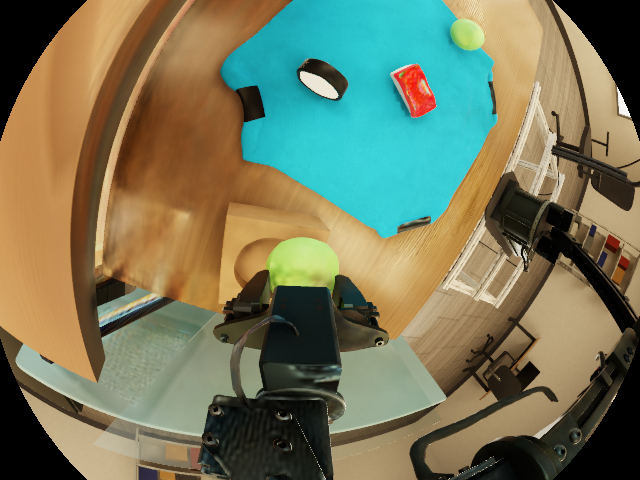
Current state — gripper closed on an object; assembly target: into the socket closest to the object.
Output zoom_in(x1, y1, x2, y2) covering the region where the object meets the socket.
zoom_in(190, 190, 380, 380)
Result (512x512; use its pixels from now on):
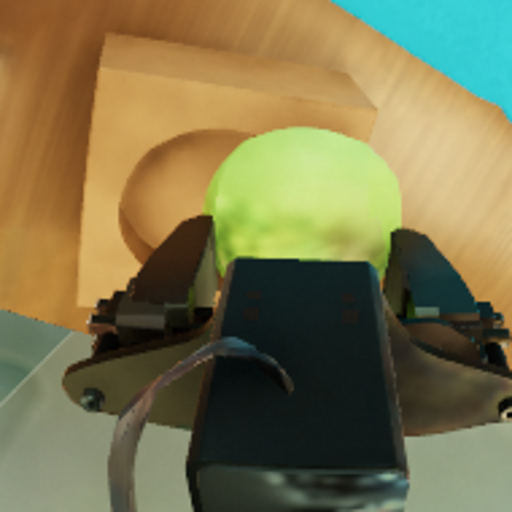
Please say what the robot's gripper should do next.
Swing the object's back end 14° right and 3° to the far side, pivoting on its leading end. Shift the object 28 mm left. Then push it straight in.
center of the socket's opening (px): (214, 217)
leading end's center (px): (304, 217)
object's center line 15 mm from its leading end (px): (304, 245)
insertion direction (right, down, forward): [-0.29, -0.44, 0.85]
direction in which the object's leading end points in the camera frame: [-0.06, -0.45, 0.89]
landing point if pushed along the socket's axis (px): (293, 192)
